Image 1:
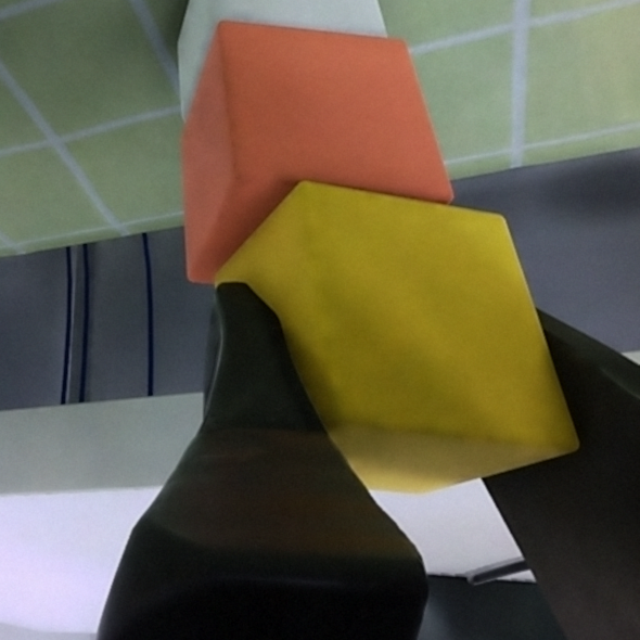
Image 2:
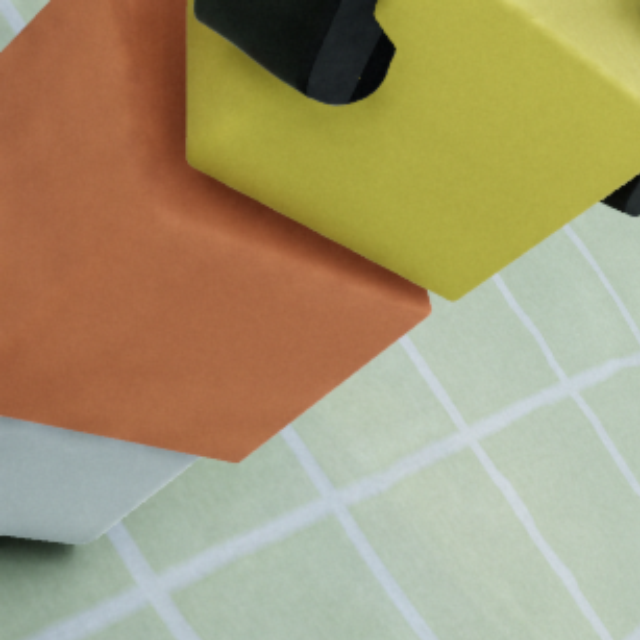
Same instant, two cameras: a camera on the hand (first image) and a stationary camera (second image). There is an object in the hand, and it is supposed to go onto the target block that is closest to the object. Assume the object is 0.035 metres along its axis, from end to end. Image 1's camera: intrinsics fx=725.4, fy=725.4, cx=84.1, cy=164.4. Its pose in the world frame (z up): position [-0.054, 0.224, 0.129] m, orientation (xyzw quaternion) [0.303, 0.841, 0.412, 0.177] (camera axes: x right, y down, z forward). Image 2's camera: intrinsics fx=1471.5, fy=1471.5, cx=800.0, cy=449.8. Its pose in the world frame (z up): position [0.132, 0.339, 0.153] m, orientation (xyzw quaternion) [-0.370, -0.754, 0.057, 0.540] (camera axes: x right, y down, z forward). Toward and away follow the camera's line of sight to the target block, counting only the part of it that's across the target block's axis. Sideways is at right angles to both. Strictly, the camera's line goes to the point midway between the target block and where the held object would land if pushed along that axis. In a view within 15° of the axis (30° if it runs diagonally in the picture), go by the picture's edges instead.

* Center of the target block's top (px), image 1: [308, 245]
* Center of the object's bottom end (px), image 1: [346, 246]
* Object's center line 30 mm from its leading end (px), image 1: [381, 429]
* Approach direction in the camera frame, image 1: [0.05, -0.80, 0.60]
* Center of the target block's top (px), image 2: [279, 134]
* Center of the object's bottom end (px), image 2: [321, 125]
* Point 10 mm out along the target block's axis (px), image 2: [340, 79]
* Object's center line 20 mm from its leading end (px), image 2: [449, 21]
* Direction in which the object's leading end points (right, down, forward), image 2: [-0.79, 0.45, 0.41]
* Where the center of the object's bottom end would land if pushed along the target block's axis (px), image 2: [315, 131]
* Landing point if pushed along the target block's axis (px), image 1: [345, 240]

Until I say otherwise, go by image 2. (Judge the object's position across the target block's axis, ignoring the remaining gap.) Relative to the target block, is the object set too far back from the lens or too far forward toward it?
Too far back from the lens, 5.7 mm.

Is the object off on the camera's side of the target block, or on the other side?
the other side

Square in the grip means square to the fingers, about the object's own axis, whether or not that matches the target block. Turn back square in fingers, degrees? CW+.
-12.6°

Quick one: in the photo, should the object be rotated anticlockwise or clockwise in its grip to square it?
It should be rotated anticlockwise in its grip.

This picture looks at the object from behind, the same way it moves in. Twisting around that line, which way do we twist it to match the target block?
Counterclockwise.

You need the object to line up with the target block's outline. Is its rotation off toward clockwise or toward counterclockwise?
It's off toward clockwise.
